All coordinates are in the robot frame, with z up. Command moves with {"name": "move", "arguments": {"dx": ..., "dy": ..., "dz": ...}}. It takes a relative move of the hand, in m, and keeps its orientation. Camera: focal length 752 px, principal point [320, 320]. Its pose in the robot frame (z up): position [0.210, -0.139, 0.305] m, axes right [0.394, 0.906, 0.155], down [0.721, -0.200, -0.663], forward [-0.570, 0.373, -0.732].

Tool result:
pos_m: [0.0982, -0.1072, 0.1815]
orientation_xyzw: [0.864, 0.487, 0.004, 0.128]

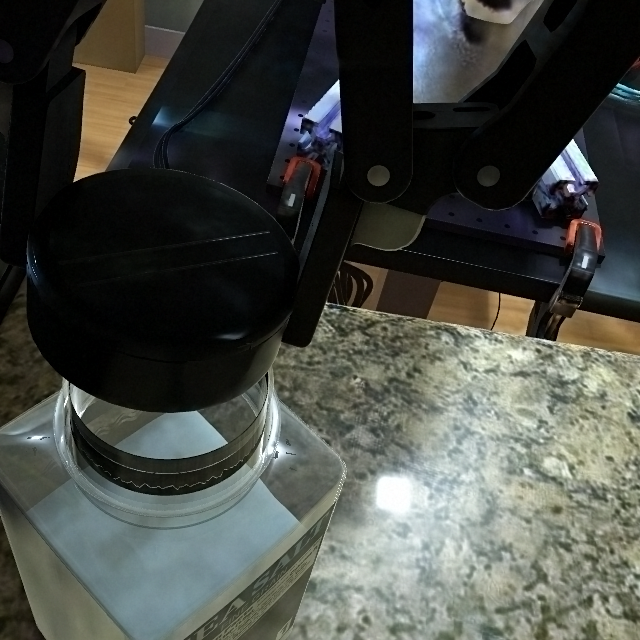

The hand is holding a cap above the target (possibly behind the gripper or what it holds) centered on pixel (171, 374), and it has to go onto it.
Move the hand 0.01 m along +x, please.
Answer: {"name": "move", "arguments": {"dx": 0.0100, "dy": 0.0000, "dz": 0.0000}}
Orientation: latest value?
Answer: [0.864, 0.487, 0.004, 0.128]
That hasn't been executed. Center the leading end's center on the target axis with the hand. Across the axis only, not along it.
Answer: {"name": "move", "arguments": {"dx": 0.0042, "dy": 0.0015, "dz": 0.0000}}
